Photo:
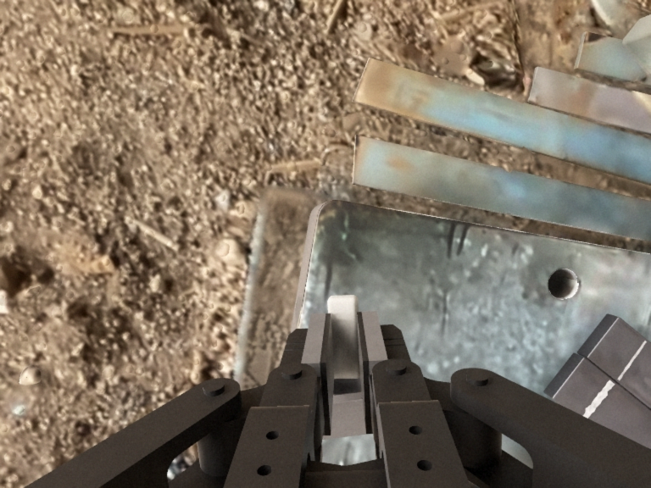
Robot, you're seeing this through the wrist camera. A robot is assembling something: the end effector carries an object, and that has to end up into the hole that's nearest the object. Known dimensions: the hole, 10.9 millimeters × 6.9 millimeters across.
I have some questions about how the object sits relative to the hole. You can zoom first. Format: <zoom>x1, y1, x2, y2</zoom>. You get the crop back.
<zoom>240, 270, 410, 440</zoom>
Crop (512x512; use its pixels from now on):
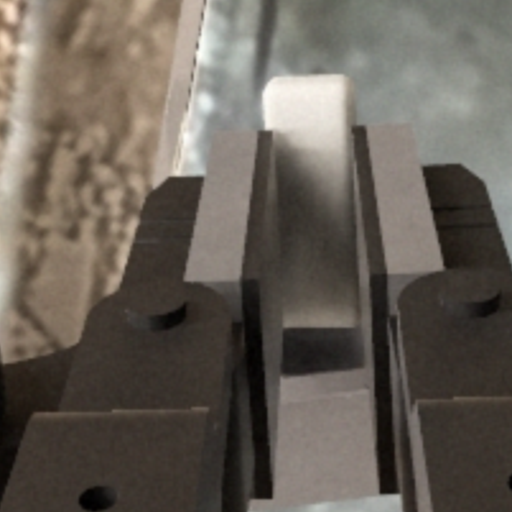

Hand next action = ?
Tilt the object's tail end 27° to the near side, pivoting on its leading end. Twist it 12° counterclockwise, as seen from its tail end. Move the object 2.6 mm to the far side. Then push it straight in.

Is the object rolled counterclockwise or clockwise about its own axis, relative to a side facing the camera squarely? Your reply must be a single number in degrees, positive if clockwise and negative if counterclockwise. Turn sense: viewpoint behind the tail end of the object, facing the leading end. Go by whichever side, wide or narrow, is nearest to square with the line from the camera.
7

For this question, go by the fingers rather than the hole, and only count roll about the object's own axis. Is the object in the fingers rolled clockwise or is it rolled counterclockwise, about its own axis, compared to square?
Clockwise

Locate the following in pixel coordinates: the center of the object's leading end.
(321, 321)

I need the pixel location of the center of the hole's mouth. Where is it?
(319, 347)

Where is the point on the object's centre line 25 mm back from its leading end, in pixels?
(309, 105)

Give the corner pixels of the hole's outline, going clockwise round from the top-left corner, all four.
(271, 330), (360, 320), (369, 365), (277, 376)

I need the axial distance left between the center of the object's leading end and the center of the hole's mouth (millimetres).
7.6 mm

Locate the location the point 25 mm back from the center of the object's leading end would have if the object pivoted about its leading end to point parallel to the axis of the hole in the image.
(313, 155)

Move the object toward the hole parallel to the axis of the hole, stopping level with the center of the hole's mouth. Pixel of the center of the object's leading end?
(323, 365)

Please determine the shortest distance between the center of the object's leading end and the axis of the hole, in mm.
2.7 mm
